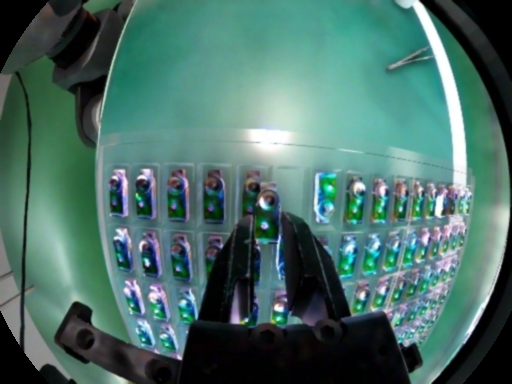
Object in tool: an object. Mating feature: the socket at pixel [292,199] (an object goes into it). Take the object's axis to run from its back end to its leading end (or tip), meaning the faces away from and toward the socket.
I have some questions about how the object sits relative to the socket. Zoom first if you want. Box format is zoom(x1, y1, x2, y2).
zoom(170, 120, 340, 290)
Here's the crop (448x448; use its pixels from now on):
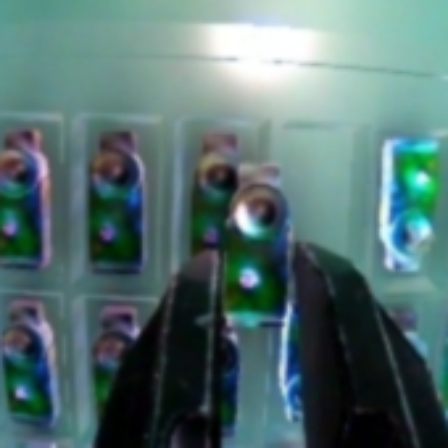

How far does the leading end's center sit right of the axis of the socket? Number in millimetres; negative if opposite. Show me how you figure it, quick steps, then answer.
Leading end at [256, 241], socket at [322, 209]
Gap along the axis ≈ 8.7 mm
Pushed straight in, it lands at [251, 234]
Its miss has a component of 70.9 px left
Scale that way ≈ 4.25 px/mm
Offset = 70.9 / 4.25 = 16.7 mm
So: -16.7

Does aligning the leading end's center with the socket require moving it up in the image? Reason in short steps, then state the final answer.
Leading end at [256, 241], socket at [322, 209]
Gap along the axis ≈ 8.7 mm
Pushed straight in, it lands at [251, 234]
Its miss has a component of 24.4 px down in the image
Scale that way ≈ 4.28 px/mm
Offset = 24.4 / 4.28 = 5.7 mm
So: yes

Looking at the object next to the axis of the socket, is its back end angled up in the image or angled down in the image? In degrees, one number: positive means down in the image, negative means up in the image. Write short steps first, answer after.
Leading end at [256, 241]
10 mm back along its center line: [259, 247]
If it were straight, that would be at [262, 251]
The difference has a component of 3.9 px up in the image
At about 5.05 px/mm, that's 3.9 / 5.05 = 0.8 mm
Its back end leans asin(0.8 / 10) = 5° that way, so its leading end points down in the image
So: -5

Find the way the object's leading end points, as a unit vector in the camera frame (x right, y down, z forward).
[0.00, -0.01, 1.00]

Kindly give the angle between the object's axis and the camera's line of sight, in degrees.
7°

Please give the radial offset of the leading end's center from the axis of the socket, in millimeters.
17.6 mm
